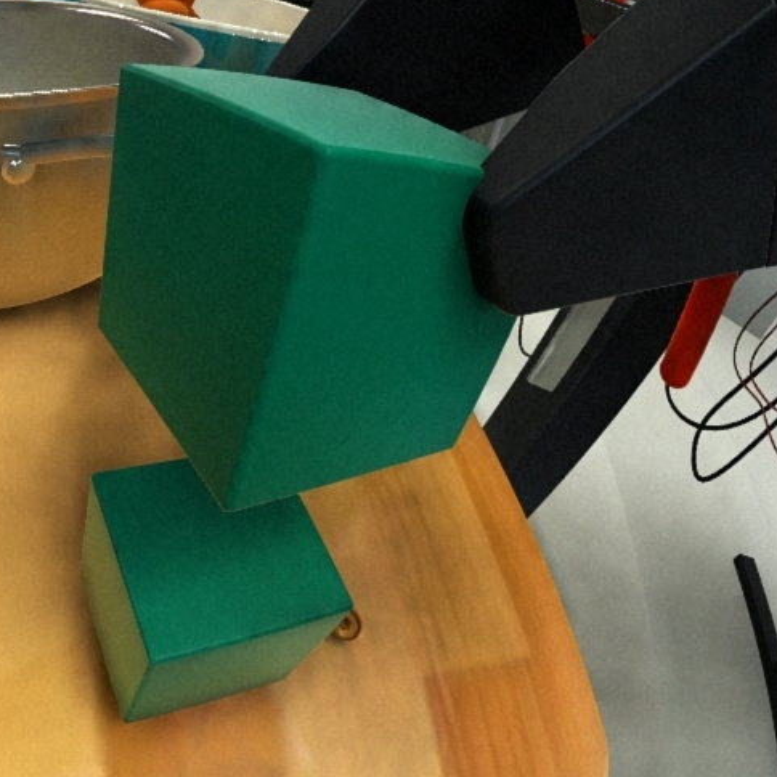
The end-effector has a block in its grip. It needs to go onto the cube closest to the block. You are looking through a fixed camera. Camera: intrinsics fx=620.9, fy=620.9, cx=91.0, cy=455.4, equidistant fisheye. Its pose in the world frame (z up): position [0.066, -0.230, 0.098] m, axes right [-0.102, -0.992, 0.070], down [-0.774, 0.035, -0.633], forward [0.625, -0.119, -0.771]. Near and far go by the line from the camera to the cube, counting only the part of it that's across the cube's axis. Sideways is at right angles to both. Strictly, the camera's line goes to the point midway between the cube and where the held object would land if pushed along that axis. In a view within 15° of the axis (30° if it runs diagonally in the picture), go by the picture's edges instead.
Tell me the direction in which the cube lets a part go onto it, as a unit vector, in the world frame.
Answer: [0.00, 0.00, -1.00]

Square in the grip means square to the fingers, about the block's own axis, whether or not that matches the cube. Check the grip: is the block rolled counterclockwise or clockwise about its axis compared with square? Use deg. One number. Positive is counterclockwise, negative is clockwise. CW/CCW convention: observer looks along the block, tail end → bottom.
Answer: +5

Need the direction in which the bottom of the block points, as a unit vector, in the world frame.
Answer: [-0.14, 0.01, -0.99]

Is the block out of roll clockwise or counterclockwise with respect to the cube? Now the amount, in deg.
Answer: Counterclockwise, 6 degrees

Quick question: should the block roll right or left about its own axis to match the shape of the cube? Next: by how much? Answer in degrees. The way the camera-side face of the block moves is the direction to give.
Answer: Left, 6 degrees

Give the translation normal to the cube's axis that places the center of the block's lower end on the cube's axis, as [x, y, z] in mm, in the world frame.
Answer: [-2.3, -0.1, 0.0]

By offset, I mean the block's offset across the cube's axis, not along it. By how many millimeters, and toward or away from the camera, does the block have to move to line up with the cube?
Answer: 1.9 mm toward the camera.

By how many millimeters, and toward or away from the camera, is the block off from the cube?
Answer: 1.9 mm away from the camera.

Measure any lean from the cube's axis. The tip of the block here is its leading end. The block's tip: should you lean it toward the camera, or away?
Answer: away

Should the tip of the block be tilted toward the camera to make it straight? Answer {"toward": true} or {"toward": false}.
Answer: {"toward": false}
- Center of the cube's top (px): [222, 538]
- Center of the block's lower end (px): [274, 385]
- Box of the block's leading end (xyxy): [95, 306, 454, 517]
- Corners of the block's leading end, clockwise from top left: [95, 328], [302, 306], [454, 450], [223, 517]
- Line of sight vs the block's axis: 57 degrees
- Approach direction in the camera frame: [-0.07, 0.63, 0.77]
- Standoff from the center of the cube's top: 26.3 mm
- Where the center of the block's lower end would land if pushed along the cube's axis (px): [218, 524]
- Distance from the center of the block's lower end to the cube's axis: 2.3 mm
